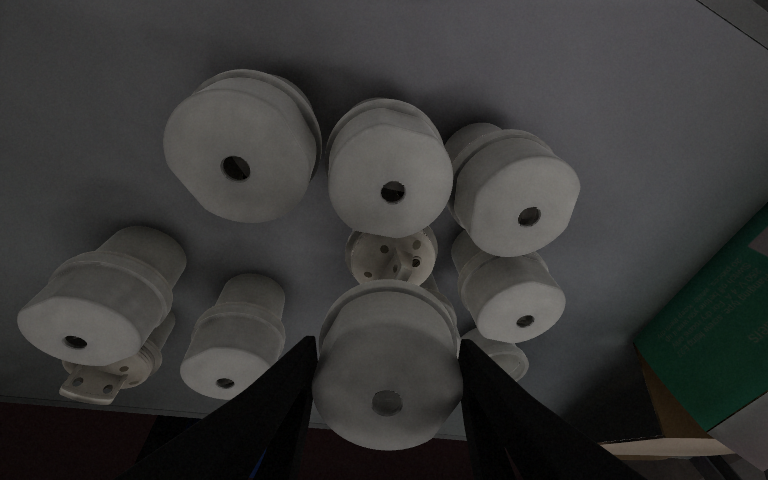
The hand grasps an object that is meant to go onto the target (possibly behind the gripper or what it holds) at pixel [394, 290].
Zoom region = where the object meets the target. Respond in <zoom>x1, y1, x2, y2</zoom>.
<zoom>270, 220, 530, 480</zoom>
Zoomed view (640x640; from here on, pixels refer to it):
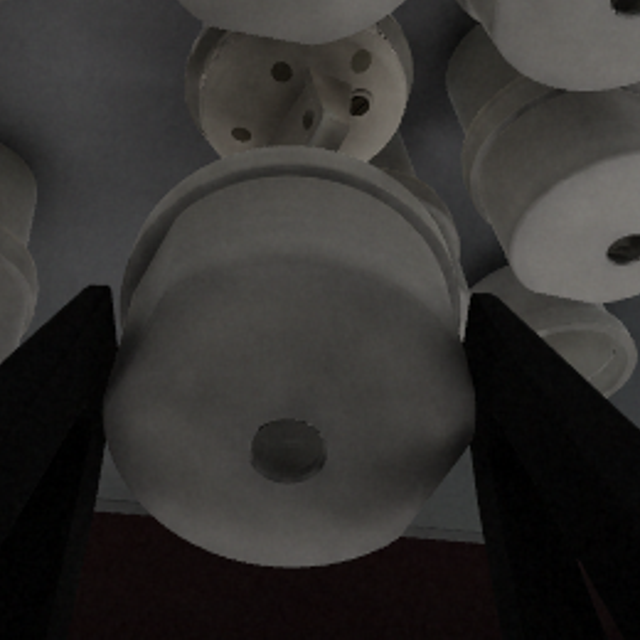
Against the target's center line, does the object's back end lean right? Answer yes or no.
no
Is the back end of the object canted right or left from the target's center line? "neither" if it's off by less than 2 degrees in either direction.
left
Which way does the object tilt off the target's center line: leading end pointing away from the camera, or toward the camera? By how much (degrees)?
away, 19 degrees
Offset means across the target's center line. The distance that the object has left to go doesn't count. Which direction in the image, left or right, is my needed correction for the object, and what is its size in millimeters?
Right, 6.0 mm
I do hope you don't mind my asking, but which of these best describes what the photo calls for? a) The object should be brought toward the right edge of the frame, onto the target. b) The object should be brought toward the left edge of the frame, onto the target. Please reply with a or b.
a
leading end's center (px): [289, 295]
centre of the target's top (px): [306, 172]
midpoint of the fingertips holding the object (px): [289, 324]
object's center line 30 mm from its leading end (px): [287, 443]
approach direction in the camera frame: [-0.10, -0.56, 0.82]
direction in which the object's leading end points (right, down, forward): [0.02, -0.28, 0.96]
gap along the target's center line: 26.8 mm
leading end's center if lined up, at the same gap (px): [328, 291]
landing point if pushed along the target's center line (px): [274, 175]
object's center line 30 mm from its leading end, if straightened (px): [316, 495]
